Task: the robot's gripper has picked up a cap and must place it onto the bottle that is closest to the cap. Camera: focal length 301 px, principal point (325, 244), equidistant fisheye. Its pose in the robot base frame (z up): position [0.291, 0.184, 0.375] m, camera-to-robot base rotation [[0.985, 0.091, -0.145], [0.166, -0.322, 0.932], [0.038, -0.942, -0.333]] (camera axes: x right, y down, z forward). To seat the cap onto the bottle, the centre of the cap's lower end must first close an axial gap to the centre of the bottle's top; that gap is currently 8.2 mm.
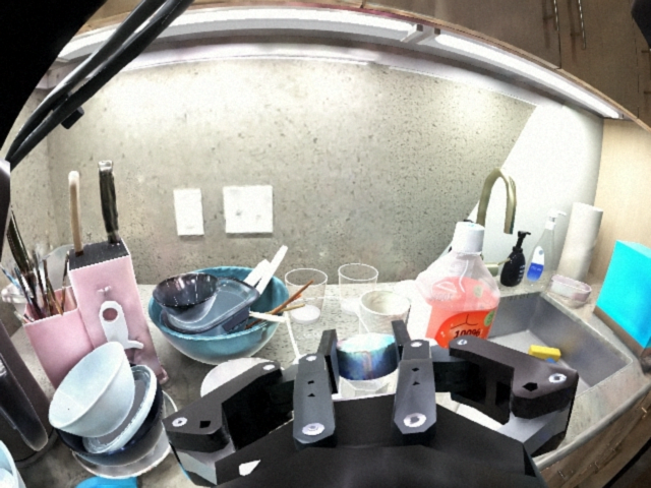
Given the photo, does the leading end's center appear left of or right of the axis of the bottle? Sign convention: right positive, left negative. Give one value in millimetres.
0.6
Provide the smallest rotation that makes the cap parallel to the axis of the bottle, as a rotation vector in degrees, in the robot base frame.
[20, 14, 0]
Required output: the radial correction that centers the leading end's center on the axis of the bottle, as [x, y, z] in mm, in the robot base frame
[-0.4, 3.4, 0.0]
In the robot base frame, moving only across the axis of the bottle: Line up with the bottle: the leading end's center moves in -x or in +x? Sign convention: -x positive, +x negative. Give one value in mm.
0.4
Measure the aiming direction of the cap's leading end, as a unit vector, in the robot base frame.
[0.23, -0.34, -0.91]
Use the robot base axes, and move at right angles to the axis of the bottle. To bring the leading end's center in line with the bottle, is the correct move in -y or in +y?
+y
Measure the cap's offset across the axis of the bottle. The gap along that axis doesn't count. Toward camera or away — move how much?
3.4 mm away from the camera.
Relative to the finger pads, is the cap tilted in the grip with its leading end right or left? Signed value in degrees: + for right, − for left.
-1
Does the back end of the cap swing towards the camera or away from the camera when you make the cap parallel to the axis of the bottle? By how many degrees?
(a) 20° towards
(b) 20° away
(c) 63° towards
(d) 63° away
a
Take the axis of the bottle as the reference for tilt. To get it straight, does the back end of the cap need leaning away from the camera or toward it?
Toward the camera
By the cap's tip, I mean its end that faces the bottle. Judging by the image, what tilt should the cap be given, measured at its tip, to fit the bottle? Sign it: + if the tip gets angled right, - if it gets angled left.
-14°
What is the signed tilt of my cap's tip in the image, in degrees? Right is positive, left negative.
14°
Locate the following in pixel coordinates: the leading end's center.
(367, 368)
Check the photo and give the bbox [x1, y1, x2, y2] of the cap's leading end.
[337, 357, 398, 381]
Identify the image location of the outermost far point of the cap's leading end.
(372, 357)
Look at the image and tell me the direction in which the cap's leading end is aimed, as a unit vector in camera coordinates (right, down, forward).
[0.14, 0.99, -0.04]
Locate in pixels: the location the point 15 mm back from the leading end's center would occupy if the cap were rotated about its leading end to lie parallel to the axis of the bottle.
(371, 347)
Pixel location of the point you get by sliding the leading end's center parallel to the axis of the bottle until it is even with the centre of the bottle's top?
(366, 378)
